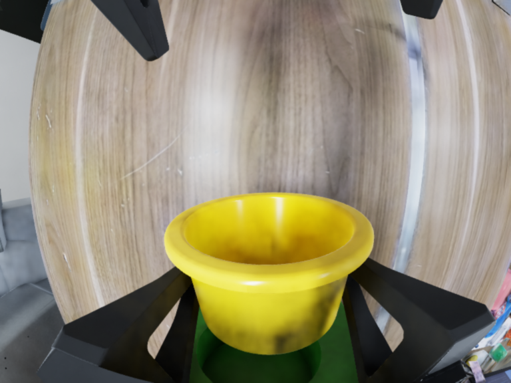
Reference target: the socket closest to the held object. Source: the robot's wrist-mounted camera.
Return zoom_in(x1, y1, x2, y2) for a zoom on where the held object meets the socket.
zoom_in(160, 153, 390, 383)
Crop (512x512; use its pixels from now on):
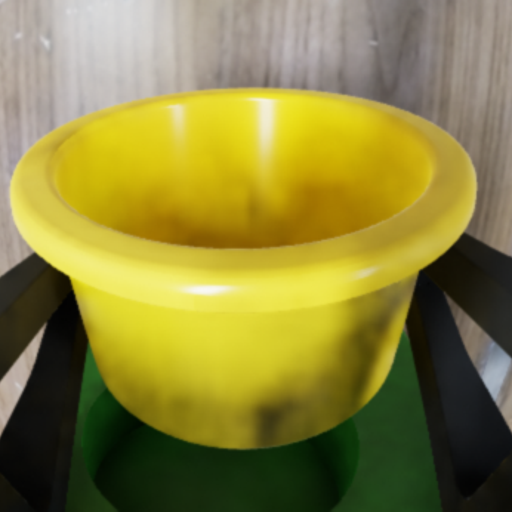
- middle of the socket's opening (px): (221, 433)
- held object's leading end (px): (244, 336)
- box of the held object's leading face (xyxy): [98, 258, 391, 453]
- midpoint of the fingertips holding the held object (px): (243, 241)
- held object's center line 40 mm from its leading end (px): (243, 180)
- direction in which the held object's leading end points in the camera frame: [0.04, 0.97, 0.25]
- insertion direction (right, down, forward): [-0.05, 0.98, 0.18]
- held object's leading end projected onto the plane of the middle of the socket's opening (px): (234, 435)
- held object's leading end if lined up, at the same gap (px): (230, 334)

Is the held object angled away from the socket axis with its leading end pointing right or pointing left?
right

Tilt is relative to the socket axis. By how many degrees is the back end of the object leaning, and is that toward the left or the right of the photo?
4°, toward the left.

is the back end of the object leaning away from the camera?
no

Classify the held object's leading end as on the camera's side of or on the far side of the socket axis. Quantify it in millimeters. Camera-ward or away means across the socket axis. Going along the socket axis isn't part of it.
camera's side, 0.4 mm
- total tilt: 6°
